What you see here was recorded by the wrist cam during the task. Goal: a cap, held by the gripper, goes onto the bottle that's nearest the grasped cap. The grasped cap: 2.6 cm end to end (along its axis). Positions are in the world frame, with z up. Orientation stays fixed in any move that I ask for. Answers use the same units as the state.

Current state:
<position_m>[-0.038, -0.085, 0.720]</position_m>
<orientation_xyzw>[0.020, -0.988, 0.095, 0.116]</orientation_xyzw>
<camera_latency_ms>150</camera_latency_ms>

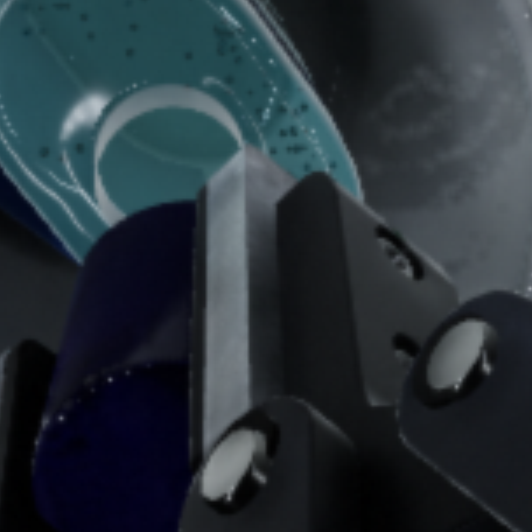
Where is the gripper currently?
[-0.038, -0.085, 0.720]

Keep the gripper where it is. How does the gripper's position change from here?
[0.000, 0.000, 0.000]
